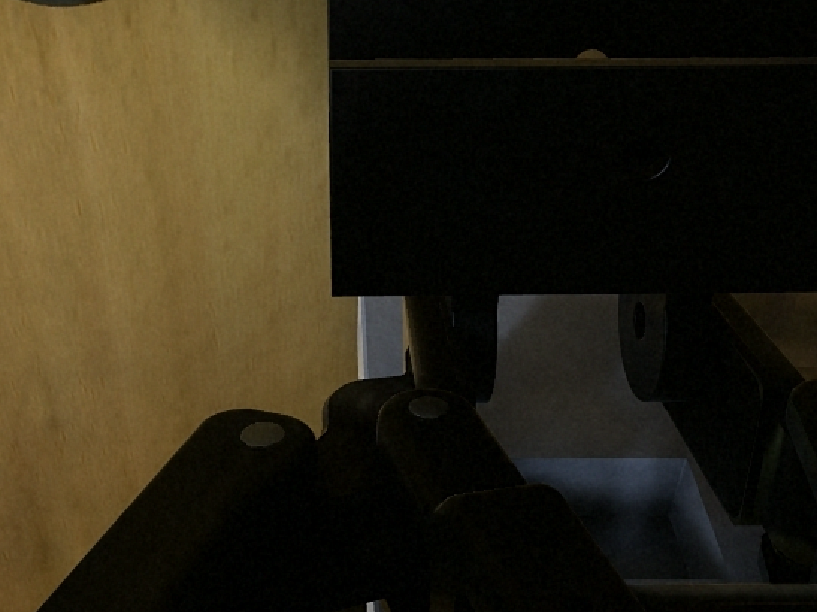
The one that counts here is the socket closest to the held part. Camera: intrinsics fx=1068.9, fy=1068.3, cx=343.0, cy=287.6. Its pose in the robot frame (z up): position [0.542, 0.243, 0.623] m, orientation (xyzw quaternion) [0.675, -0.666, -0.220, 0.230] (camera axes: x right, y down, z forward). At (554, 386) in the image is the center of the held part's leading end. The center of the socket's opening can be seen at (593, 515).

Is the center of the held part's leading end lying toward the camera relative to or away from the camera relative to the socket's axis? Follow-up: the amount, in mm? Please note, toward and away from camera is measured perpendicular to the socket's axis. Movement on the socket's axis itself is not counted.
5.1 mm away
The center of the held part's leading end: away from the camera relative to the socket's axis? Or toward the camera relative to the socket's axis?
away
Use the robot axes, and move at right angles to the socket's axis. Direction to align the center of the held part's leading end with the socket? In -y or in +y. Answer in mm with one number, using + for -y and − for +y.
+7.8
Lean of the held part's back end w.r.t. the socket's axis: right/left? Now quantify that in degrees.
3° left
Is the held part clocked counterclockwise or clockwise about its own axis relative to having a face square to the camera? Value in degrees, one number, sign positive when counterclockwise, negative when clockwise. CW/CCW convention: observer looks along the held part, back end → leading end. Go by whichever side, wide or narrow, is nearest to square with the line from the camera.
+15
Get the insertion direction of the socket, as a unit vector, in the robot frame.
[-1.00, 0.00, 0.00]
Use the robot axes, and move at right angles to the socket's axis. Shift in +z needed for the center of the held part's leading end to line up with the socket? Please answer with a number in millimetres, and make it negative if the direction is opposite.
+8.0
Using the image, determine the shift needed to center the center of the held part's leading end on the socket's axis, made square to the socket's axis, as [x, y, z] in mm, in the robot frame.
[0.0, -7.8, 8.0]
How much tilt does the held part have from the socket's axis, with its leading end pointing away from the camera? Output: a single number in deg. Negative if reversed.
-5
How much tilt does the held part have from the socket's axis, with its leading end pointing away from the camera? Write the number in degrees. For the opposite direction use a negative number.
-5
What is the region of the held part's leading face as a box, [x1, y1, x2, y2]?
[434, 362, 680, 411]
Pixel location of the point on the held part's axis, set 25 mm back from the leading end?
(572, 245)
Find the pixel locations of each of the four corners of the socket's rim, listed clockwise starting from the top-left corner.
(470, 457), (686, 458), (731, 579), (488, 579)
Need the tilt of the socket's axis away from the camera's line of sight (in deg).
43
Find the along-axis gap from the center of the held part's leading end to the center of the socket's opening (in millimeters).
20.6
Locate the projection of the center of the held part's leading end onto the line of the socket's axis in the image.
(615, 422)
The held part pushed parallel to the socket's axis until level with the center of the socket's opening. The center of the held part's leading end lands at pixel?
(537, 478)
